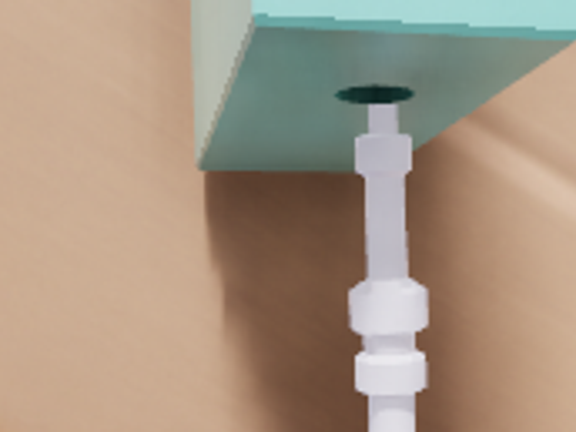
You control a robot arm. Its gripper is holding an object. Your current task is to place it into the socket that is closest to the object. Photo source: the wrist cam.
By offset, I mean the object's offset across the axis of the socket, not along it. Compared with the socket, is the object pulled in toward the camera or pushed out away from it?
Pulled in
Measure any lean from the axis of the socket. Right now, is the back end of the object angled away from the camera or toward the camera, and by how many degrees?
Away from the camera, 10.6 degrees
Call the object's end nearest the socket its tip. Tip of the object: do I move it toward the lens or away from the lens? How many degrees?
Away from the lens, 10.6°
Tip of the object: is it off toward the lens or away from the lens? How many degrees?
Toward the lens, 10.6°
